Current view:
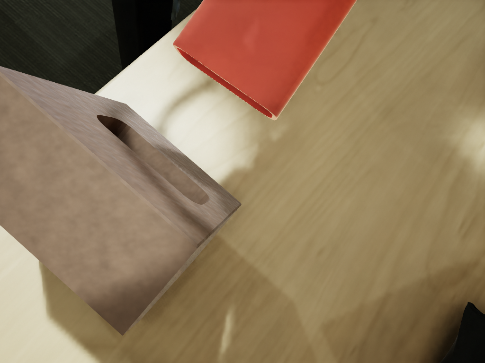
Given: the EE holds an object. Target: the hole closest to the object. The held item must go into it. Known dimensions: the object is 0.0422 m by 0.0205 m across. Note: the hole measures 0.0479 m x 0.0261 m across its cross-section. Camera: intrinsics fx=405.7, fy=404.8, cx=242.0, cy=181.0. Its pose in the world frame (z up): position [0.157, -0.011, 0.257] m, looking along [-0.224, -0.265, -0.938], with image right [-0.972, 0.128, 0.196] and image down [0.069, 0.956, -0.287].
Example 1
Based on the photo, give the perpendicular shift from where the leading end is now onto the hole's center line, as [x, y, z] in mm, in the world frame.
[1.3, -2.9, -1.9]
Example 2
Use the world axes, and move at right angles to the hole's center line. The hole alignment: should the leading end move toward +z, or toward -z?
-z
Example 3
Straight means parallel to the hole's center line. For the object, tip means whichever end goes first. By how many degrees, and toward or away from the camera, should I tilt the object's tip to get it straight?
6 degrees, away from the camera.
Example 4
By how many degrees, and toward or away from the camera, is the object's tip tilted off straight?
6 degrees, toward the camera.
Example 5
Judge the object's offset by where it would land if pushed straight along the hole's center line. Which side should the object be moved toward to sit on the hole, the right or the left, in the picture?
left
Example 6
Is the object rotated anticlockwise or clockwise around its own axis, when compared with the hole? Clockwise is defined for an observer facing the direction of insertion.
Anticlockwise
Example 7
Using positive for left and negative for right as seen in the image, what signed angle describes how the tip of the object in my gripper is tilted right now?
-4°
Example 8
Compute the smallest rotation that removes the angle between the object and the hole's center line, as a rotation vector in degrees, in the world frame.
[-5, 2, -5]
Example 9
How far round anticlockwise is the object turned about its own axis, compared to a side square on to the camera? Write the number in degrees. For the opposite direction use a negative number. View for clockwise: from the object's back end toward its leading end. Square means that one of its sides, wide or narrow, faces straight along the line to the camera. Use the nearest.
-9
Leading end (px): (225,84)
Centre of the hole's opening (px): (156,159)
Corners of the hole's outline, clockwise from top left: (89,112), (122,119), (213,198), (197,207)
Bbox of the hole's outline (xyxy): [89, 112, 213, 207]
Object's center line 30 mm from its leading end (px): (275,11)
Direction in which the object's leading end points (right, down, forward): [-0.57, 0.82, 0.04]
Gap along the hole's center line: 36.0 mm
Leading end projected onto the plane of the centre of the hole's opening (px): (160,164)
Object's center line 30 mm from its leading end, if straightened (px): (282,14)
